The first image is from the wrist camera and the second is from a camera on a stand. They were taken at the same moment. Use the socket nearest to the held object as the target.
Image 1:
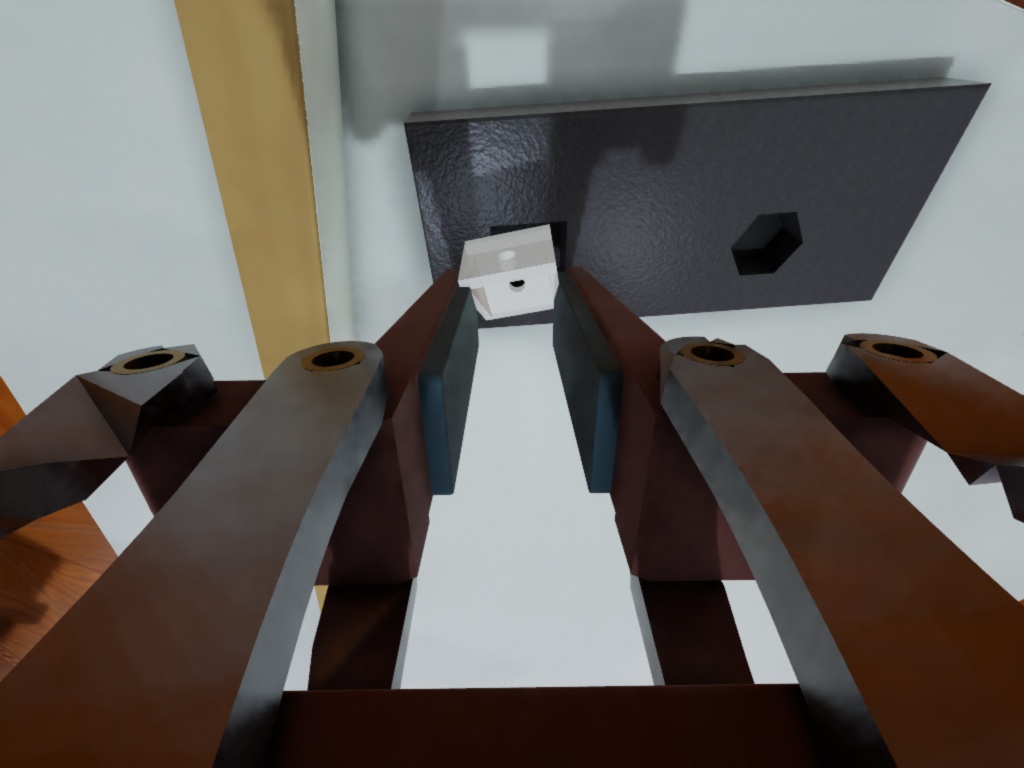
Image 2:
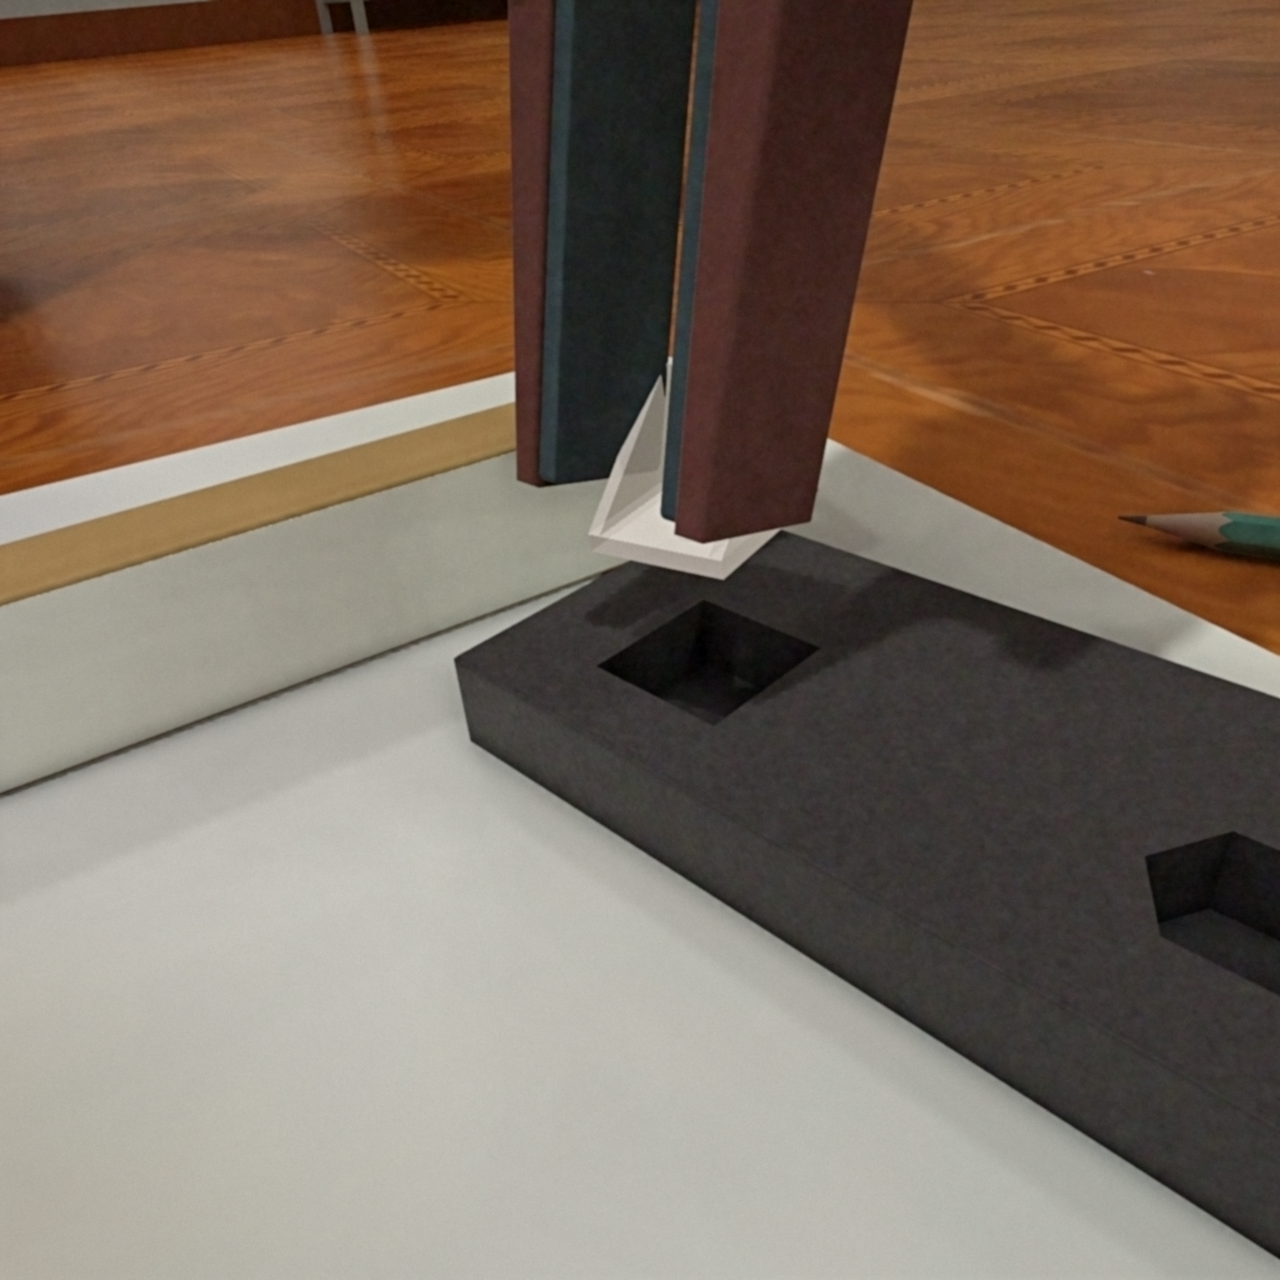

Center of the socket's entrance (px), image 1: (529, 262)
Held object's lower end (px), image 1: (515, 273)
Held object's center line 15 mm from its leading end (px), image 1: (516, 304)
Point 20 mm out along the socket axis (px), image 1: (535, 294)
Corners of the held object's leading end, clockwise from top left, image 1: (465, 241), (549, 224), (561, 302), (486, 315)
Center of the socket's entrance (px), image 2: (708, 657)
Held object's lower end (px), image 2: (700, 528)
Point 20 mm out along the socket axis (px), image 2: (702, 528)
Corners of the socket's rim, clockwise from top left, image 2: (596, 666), (704, 599), (821, 648), (713, 726)
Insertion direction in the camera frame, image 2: [0.07, 0.84, 0.54]
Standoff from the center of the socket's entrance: 16.6 mm
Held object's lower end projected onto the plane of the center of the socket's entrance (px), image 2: (705, 630)
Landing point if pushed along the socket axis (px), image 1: (512, 247)

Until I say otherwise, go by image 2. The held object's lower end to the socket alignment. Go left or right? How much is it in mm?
Right, 0.3 mm

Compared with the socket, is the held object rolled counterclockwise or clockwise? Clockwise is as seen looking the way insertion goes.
Counterclockwise

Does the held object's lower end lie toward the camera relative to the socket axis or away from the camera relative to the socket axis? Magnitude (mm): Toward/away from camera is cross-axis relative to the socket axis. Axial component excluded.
Away, 6.8 mm

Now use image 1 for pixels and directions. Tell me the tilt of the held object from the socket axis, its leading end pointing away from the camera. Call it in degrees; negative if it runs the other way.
-1.6

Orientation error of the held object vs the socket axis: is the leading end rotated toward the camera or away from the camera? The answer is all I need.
Toward
